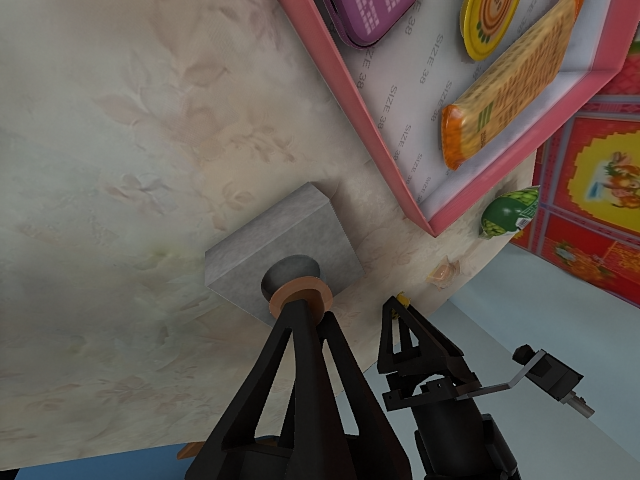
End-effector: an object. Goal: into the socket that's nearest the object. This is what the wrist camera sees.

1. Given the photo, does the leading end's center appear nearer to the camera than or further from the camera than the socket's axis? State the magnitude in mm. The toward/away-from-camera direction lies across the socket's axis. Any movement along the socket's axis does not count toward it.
further, 9.2 mm
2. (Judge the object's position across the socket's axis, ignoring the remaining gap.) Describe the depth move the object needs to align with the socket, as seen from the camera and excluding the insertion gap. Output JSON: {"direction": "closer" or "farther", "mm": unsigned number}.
{"direction": "closer", "mm": 9.2}
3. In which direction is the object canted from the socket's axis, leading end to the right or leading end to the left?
right
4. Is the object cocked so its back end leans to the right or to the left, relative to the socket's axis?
left
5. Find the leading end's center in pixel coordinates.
(304, 302)
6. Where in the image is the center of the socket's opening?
(297, 284)
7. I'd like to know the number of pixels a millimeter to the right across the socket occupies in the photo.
1.6
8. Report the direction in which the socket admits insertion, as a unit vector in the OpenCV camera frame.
[-0.41, -0.52, 0.75]
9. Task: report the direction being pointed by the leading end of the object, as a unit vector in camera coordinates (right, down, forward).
[-0.37, -0.57, 0.73]
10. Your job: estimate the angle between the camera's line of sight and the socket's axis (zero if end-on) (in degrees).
49°
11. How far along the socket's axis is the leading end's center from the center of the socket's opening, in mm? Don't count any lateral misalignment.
7.6 mm
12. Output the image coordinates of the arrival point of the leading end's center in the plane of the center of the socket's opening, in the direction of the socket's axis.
(300, 293)
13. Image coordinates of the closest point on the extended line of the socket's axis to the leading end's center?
(301, 293)
